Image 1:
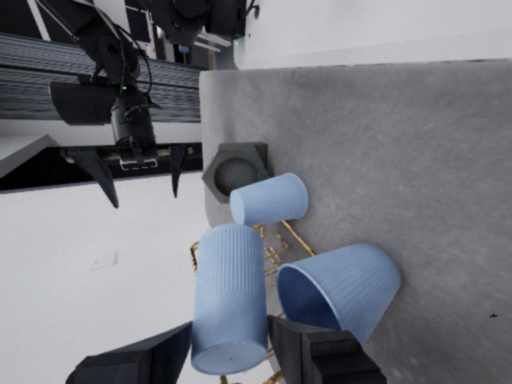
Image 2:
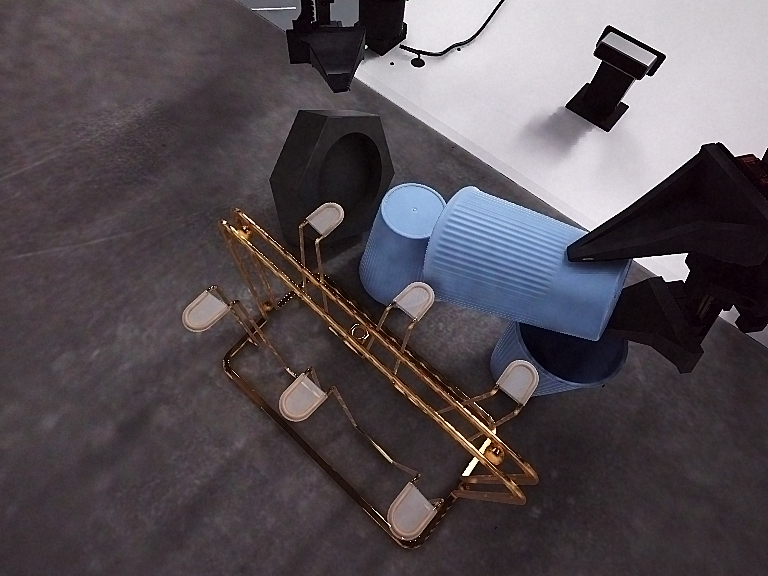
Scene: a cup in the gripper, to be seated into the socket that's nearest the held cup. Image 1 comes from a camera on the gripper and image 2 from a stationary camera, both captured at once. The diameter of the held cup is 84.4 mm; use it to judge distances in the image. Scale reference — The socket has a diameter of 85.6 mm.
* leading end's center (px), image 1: x=231, y=249
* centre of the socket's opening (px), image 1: x=236, y=179
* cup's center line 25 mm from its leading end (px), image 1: x=231, y=265
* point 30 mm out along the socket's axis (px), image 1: x=236, y=186
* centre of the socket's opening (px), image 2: x=351, y=180
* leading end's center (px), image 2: x=455, y=245
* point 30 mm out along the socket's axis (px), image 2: x=376, y=188
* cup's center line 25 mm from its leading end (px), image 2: x=487, y=255
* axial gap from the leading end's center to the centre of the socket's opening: 136 mm
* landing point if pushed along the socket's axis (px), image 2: x=324, y=197
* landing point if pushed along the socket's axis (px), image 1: x=232, y=194

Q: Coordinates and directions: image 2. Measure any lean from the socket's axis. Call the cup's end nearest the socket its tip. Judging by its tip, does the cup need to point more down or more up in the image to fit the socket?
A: up

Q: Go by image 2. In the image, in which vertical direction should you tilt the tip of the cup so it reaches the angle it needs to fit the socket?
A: Up

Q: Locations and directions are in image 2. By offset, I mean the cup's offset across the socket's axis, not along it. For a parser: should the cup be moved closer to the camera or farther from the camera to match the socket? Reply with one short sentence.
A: It should be moved farther from the camera.

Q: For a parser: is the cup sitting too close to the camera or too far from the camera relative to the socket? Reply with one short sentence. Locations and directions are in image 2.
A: It is too close to the camera.
